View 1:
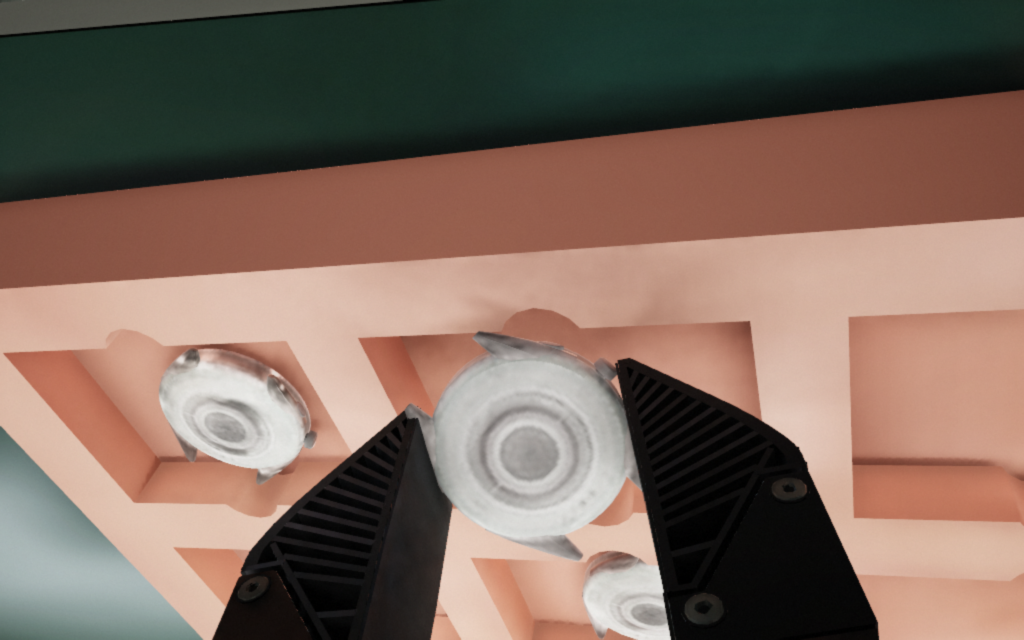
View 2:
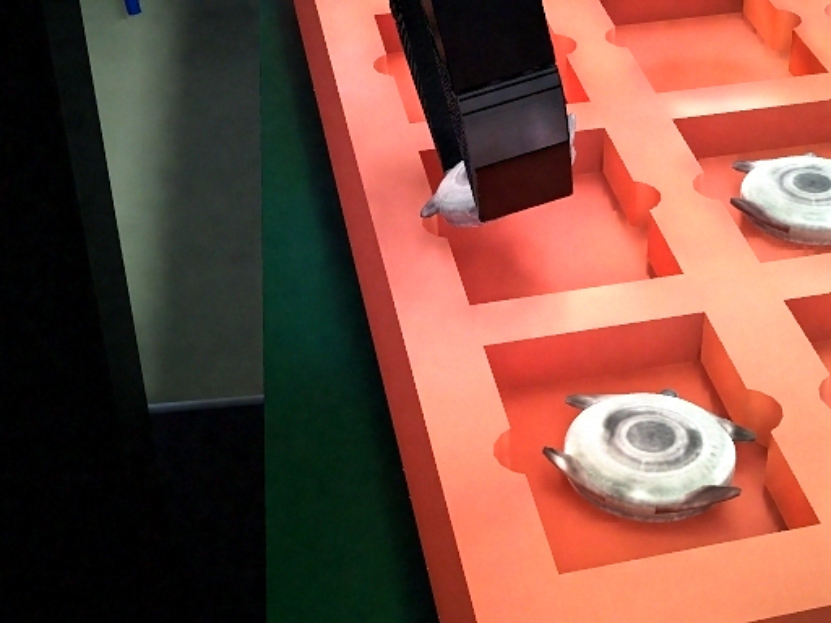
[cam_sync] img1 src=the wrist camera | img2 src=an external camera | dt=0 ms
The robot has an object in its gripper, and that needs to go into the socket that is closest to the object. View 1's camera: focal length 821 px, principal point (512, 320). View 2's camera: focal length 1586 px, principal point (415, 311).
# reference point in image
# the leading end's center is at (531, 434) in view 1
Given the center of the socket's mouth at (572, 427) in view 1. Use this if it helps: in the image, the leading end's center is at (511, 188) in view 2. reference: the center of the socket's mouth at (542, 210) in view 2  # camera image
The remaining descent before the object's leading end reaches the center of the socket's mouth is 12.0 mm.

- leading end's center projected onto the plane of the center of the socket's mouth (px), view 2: (511, 224)
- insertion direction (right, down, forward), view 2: [0.03, 0.81, 0.58]

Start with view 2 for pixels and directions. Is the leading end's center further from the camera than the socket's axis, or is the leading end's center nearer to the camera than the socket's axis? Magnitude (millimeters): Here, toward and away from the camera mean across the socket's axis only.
nearer, 8 mm

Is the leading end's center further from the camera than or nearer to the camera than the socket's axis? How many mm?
nearer, 8 mm

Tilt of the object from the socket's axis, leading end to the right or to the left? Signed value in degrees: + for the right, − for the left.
27

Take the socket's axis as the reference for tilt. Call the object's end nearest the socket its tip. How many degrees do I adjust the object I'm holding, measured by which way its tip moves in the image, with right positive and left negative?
-27°

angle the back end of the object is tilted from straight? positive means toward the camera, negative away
-7°

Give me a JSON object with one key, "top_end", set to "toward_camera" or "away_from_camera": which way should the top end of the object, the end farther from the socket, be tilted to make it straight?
{"top_end": "toward_camera"}
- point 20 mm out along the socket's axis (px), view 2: (543, 151)
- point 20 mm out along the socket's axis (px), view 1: (558, 497)
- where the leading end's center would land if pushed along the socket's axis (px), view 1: (540, 395)

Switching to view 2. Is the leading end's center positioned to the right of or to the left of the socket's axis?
left
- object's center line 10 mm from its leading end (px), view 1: (529, 453)

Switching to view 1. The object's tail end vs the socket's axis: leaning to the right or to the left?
right

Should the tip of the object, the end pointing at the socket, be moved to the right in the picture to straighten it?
Yes
